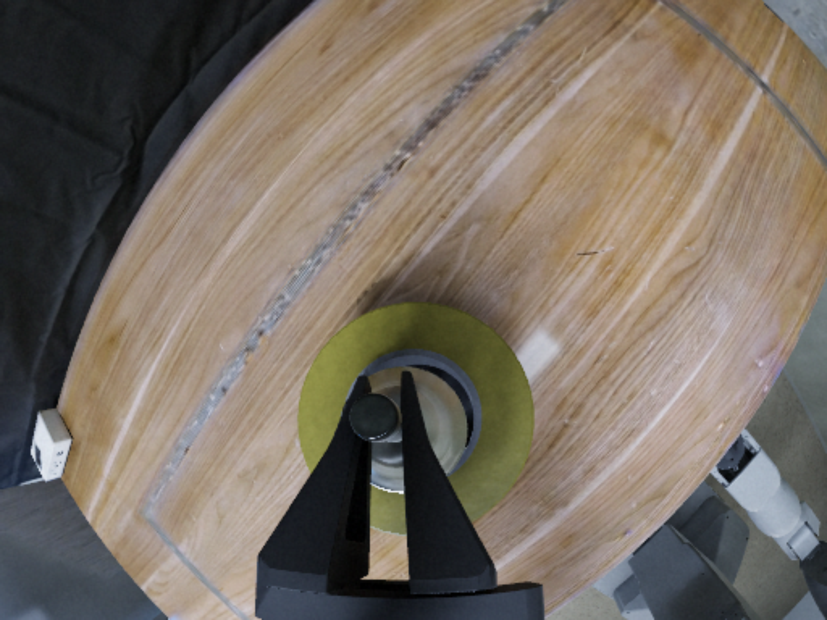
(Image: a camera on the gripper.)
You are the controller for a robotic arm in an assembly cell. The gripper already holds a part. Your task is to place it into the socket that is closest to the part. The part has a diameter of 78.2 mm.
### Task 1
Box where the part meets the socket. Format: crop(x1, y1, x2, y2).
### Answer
crop(240, 270, 540, 570)
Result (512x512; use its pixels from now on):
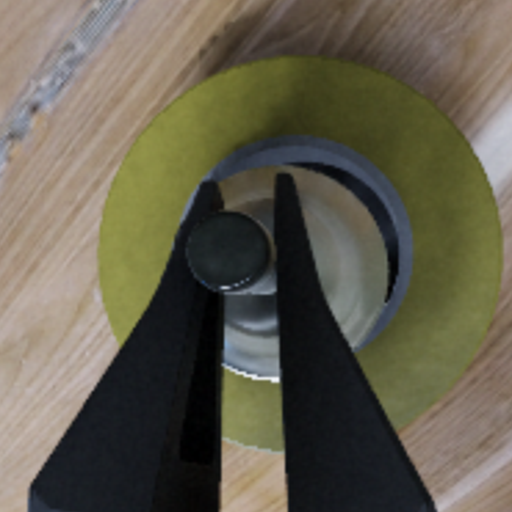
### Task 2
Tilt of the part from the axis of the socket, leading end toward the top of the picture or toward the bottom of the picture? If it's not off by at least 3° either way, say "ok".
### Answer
ok
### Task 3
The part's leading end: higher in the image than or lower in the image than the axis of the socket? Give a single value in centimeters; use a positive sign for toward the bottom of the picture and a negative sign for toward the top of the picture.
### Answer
0.9
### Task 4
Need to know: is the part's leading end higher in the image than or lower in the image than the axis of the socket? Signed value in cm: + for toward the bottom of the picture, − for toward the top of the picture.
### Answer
0.9
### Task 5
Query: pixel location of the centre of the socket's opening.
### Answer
[291, 251]
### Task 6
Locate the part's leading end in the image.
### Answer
[277, 272]
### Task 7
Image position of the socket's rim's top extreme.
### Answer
[291, 146]
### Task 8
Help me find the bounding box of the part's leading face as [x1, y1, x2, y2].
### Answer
[170, 166, 388, 379]
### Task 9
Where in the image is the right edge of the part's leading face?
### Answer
[388, 271]
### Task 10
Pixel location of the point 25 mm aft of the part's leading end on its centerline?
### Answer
[272, 270]
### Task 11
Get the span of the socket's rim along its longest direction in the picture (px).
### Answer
215
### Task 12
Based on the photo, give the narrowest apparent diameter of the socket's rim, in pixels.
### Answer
211
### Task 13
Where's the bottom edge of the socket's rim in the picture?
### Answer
[291, 358]
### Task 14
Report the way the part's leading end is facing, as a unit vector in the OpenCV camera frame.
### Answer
[0.04, 0.34, 0.94]
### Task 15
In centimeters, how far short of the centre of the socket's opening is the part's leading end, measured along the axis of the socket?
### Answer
Can't tell exactly when looking along the axis: roughly 1.1 to 3.6 cm. A side view would help.
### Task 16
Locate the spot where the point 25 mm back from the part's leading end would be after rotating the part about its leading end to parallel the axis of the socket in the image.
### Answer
[264, 270]
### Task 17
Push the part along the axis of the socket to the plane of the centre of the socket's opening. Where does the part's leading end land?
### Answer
[283, 273]
